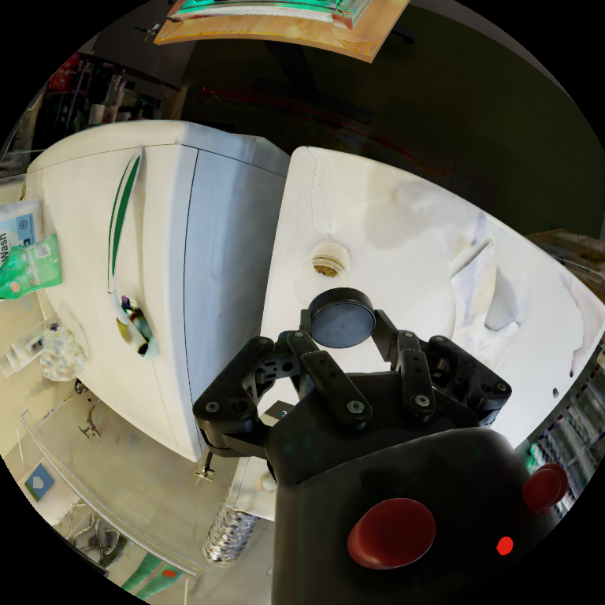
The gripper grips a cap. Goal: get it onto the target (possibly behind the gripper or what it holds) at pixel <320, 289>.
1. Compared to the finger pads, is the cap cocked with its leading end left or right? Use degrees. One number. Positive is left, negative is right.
0

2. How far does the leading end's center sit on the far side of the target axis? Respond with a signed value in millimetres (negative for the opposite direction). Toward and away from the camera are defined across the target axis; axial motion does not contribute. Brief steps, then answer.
Leading end at (340,313), target at (320,289)
Gap along the axis ≈ 12.7 mm
Pushed straight on, it lands at (341,306)
Its miss has a component of 11.7 px to the far side
Scale that way ≈ 1.17 px/mm
Offset = 11.7 / 1.17 = 10.0 mm
=> 10.0

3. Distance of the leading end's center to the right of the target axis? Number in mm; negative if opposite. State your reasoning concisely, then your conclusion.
Leading end at (340,313), target at (320,289)
Gap along the axis ≈ 12.7 mm
Pushed straight on, it lands at (341,306)
Its miss has a component of 24.3 px right
Scale that way ≈ 1.26 px/mm
Offset = 24.3 / 1.26 = 19.3 mm
=> 19.3

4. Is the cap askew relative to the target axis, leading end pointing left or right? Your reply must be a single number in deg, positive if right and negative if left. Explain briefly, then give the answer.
Leading end at (340,313)
10 mm back along its center line: (341,323)
If it were straight, that would be at (339,319)
The difference has a component of 3.3 px right
At about 1.39 px/mm, that's 3.3 / 1.39 = 2.4 mm
Its tail end leans asin(2.4 / 10) = 14° that way, so its leading end points left
=> -14

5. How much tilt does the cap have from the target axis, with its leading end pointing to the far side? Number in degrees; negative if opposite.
-15

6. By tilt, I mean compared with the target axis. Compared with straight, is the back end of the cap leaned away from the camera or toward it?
Away from the camera

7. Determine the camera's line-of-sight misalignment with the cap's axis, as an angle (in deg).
44

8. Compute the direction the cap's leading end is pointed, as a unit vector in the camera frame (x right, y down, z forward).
[0.01, -0.65, 0.76]

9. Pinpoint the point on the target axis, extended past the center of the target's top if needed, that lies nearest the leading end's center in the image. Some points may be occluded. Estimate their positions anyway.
(318,295)
